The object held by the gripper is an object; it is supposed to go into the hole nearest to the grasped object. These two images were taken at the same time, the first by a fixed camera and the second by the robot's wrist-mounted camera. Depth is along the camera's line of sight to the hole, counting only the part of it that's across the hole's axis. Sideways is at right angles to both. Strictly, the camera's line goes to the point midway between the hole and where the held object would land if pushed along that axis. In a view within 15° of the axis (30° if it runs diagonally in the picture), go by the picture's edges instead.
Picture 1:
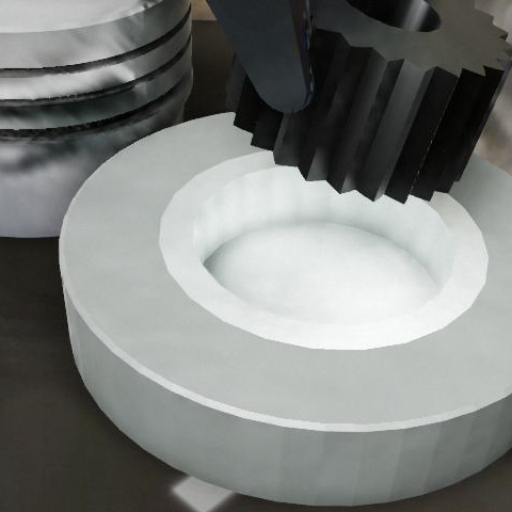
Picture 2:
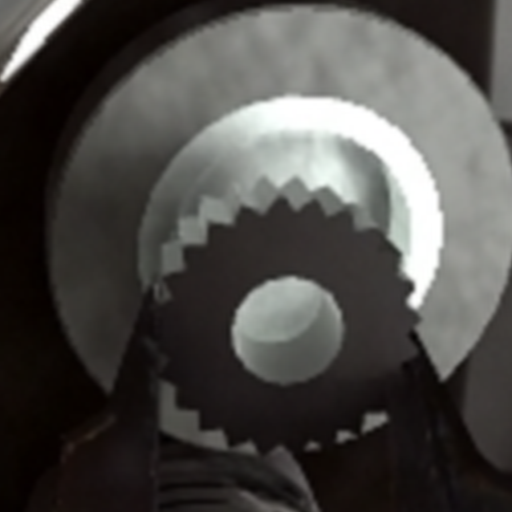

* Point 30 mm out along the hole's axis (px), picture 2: [340, 323]
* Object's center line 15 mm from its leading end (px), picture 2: [283, 321]
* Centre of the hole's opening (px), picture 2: [294, 248]
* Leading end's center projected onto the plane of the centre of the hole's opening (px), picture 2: [253, 257]

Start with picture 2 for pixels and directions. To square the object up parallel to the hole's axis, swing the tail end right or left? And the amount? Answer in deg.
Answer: Right, 1 degree

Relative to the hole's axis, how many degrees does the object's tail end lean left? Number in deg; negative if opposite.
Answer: 1
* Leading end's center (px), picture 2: [273, 295]

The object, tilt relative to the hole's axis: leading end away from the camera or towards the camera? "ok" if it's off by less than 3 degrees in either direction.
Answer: Away
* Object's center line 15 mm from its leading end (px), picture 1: [377, 40]
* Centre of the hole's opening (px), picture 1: [326, 237]
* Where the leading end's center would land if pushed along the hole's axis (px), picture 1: [335, 213]
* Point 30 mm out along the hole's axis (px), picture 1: [345, 64]

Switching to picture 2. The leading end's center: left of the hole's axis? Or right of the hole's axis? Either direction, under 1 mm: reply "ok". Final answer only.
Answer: Left

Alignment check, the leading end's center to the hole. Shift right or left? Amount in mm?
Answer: Right, 6.9 mm
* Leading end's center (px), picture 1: [345, 129]

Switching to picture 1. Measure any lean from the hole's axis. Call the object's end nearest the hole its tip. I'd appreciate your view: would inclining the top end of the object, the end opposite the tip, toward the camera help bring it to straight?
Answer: Yes

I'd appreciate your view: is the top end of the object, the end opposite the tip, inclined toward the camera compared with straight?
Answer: No

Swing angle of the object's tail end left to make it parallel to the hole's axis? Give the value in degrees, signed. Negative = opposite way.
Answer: 12

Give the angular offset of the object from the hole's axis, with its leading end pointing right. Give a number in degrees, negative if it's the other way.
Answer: -12
